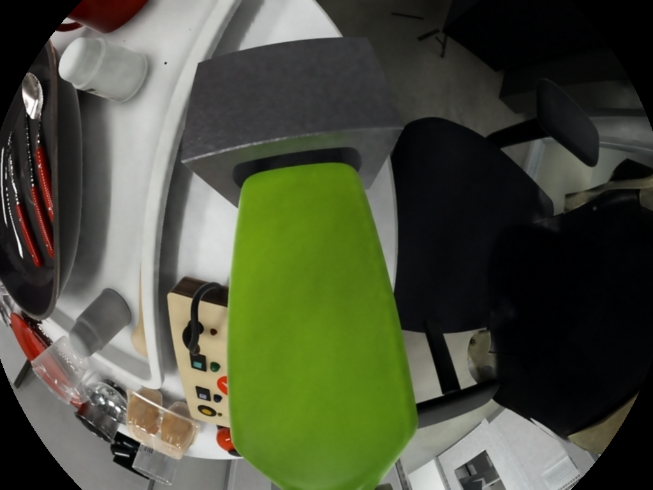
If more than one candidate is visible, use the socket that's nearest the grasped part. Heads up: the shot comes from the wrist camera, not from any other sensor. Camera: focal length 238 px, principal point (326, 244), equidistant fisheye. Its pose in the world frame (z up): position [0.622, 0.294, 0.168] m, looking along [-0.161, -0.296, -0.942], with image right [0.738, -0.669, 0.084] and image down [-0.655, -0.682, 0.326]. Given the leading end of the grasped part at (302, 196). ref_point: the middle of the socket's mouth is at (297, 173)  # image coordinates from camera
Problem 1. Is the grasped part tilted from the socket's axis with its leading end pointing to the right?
yes
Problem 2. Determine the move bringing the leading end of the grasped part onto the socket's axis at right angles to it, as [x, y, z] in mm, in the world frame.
[-0.3, 0.5, 0.4]
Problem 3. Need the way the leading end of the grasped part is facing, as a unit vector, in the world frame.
[0.37, 0.48, -0.80]
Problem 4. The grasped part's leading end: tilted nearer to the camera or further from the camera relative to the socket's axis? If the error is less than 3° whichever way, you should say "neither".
further
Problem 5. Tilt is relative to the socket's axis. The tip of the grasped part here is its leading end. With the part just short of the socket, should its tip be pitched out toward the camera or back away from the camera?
Out toward the camera
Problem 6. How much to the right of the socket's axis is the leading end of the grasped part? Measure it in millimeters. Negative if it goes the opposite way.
0.6
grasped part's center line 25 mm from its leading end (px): (306, 253)
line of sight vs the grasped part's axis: 44°
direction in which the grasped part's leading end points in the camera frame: [-0.11, -0.83, 0.55]
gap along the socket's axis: 9.1 mm
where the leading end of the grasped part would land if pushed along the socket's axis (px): (299, 173)
